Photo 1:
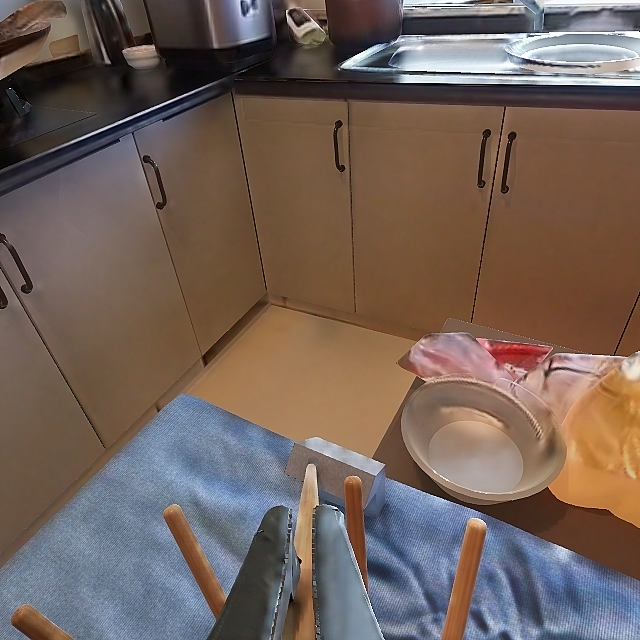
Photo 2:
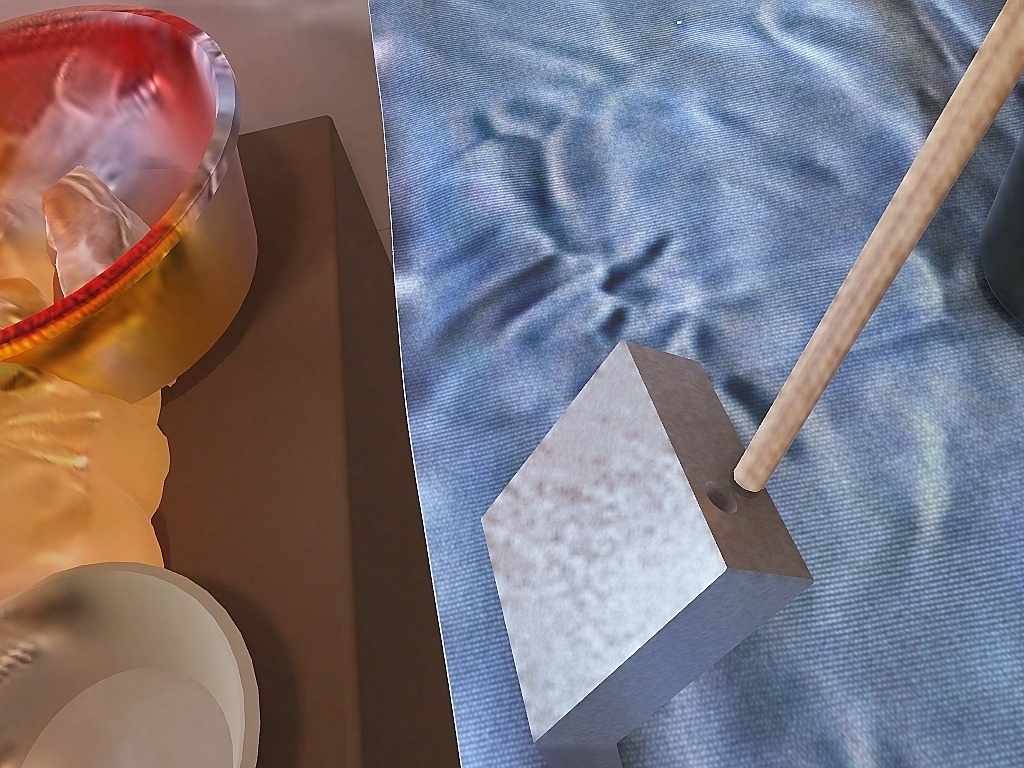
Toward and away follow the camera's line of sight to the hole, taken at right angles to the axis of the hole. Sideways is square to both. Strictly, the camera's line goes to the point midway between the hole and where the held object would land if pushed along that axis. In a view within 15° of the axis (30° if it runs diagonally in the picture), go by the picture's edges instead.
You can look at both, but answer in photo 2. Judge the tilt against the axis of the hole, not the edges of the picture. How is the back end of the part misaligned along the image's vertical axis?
Tilted up

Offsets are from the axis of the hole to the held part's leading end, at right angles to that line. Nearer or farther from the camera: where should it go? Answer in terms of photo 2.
nearer

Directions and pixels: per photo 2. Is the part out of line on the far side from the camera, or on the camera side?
On the far side from the camera, 3.3 mm.

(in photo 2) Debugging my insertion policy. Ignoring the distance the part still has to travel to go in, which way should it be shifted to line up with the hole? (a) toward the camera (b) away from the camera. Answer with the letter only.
a
